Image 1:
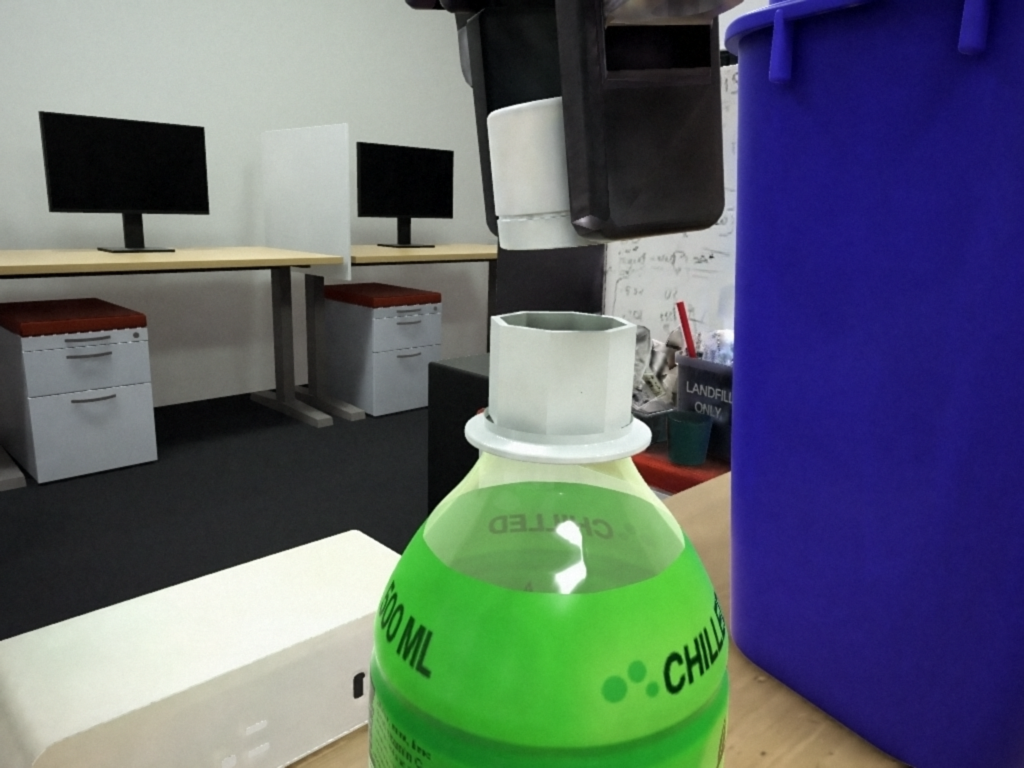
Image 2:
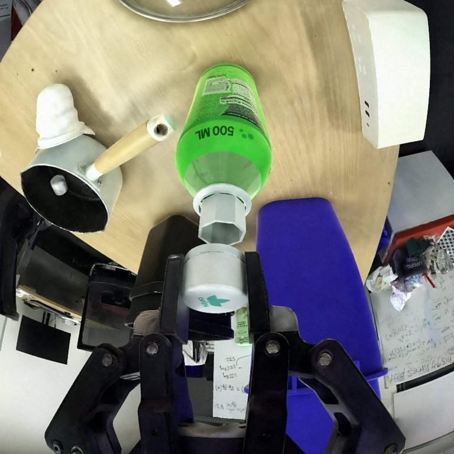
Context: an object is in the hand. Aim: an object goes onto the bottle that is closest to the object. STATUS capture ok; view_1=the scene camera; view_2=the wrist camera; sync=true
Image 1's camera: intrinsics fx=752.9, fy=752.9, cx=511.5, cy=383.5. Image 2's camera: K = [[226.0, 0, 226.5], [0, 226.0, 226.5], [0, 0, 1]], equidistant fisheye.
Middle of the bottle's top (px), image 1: (562, 321)
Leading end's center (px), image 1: (591, 237)
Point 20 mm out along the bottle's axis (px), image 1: (568, 198)
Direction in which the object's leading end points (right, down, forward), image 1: [0.11, 0.96, 0.25]
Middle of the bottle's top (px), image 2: (221, 234)
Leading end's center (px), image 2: (215, 262)
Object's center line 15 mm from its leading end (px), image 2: (214, 289)
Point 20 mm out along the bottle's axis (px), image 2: (220, 271)
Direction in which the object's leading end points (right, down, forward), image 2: [-0.01, -0.73, 0.68]
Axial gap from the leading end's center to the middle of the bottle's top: 14 mm
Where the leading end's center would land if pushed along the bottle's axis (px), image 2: (216, 237)
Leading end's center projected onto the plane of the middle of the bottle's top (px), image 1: (586, 322)
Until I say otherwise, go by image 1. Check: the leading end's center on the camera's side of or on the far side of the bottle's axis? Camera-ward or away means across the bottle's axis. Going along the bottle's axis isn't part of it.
Camera's side
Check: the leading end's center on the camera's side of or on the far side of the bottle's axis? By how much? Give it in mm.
1 mm to the camera's side
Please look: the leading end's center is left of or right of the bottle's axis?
Right
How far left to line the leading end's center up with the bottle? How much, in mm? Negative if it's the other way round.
4
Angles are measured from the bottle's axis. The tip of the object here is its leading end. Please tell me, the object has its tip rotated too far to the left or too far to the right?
Too far to the right.
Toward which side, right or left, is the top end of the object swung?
left
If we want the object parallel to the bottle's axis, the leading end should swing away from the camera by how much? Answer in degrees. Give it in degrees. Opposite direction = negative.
-2
